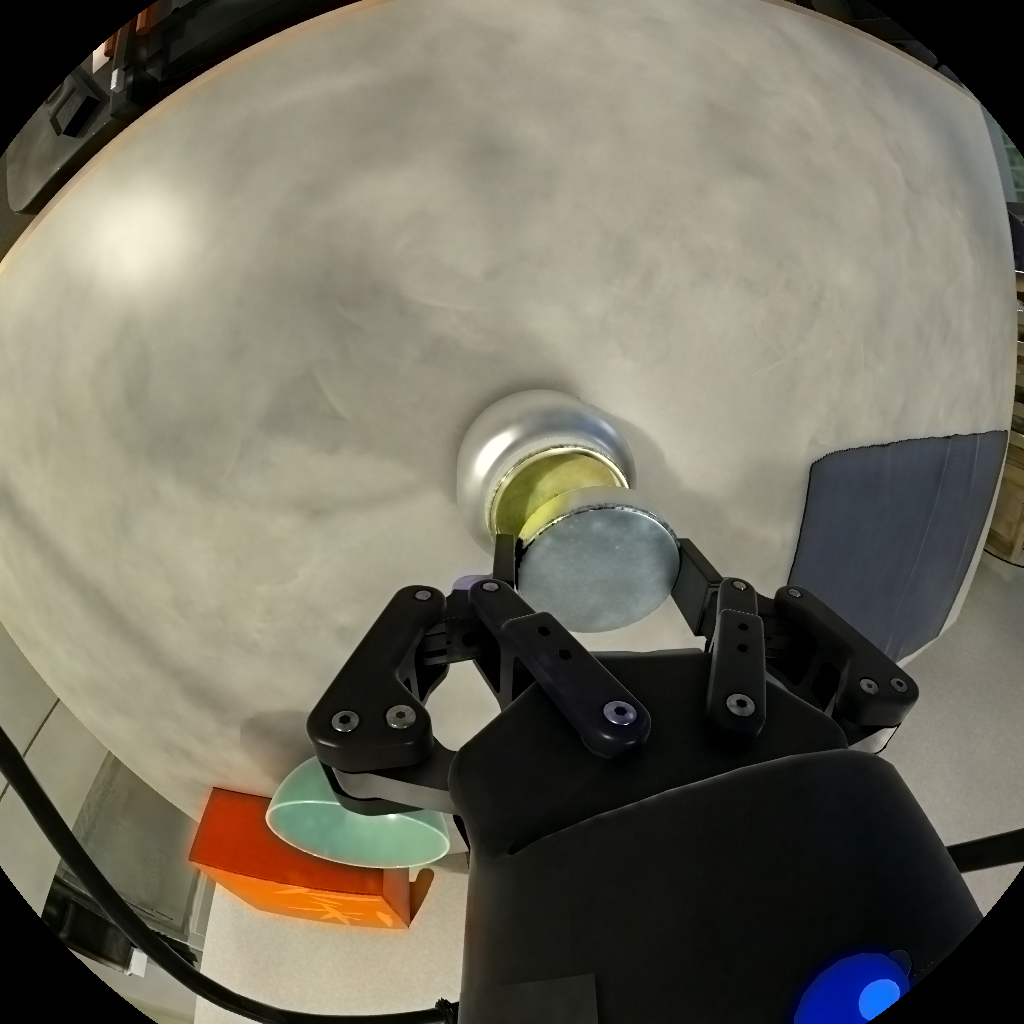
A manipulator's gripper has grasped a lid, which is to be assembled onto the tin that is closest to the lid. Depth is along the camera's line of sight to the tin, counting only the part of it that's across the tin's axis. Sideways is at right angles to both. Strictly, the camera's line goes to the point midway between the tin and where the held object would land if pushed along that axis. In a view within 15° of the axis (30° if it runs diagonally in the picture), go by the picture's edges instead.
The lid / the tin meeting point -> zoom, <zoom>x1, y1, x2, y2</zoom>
<zoom>390, 380, 700, 690</zoom>
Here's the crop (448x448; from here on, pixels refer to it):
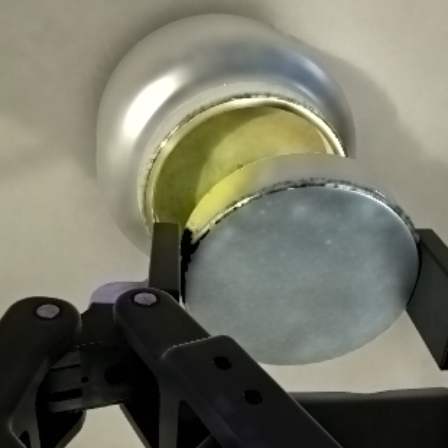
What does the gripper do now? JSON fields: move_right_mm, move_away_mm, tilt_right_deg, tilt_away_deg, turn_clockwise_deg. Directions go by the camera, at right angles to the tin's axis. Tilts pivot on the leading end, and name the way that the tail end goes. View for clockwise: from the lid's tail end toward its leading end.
{"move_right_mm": -4.1, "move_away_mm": -17.1, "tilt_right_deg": 11, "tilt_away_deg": -3, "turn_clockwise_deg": 0}
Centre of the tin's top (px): (250, 199)
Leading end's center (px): (297, 253)
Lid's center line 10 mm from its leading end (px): (302, 277)
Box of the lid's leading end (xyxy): [180, 151, 410, 335]
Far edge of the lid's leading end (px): (335, 325)
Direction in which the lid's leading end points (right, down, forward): [0.02, -0.54, 0.84]
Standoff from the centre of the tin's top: 8.6 mm
